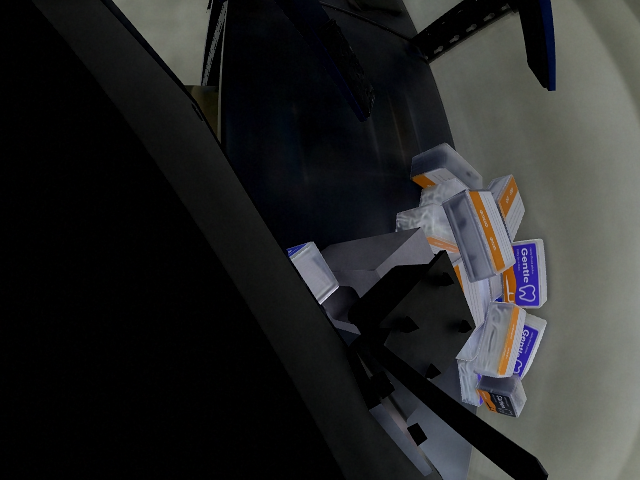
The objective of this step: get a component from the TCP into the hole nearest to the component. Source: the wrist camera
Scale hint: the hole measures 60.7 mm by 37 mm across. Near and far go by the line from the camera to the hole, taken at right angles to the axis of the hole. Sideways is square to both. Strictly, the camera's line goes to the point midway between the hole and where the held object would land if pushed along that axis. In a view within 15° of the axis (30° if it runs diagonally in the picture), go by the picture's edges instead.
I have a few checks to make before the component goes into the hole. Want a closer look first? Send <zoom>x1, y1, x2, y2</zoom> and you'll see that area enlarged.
<zoom>160, 110, 410, 360</zoom>
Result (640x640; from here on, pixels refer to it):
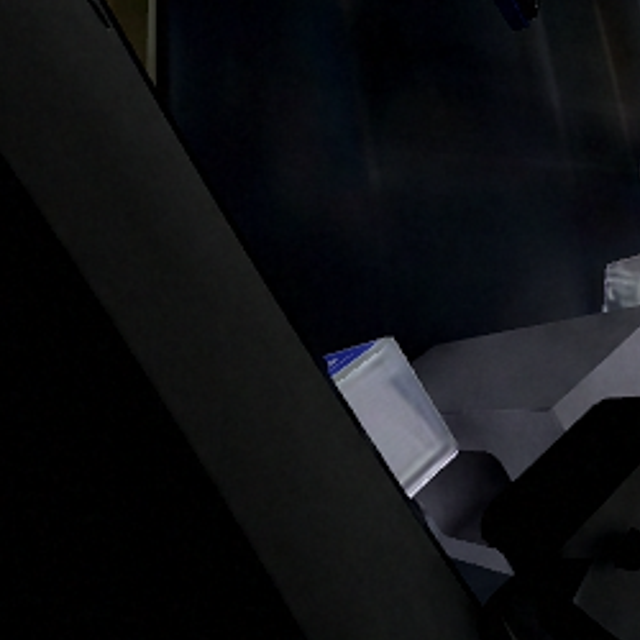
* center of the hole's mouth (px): (465, 500)
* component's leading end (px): (376, 398)
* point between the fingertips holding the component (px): (324, 463)
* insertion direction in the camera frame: [0.73, -0.51, 0.46]
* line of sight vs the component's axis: 63 deg
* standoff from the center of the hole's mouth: 0.48 cm
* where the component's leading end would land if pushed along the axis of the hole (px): (389, 389)
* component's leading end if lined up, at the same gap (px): (453, 510)
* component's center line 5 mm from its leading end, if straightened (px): (362, 408)
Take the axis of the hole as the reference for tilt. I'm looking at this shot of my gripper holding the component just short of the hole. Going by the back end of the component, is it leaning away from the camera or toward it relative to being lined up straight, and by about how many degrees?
Toward the camera, 5°
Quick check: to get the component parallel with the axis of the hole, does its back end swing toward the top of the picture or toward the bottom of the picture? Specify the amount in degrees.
up, 3 deg
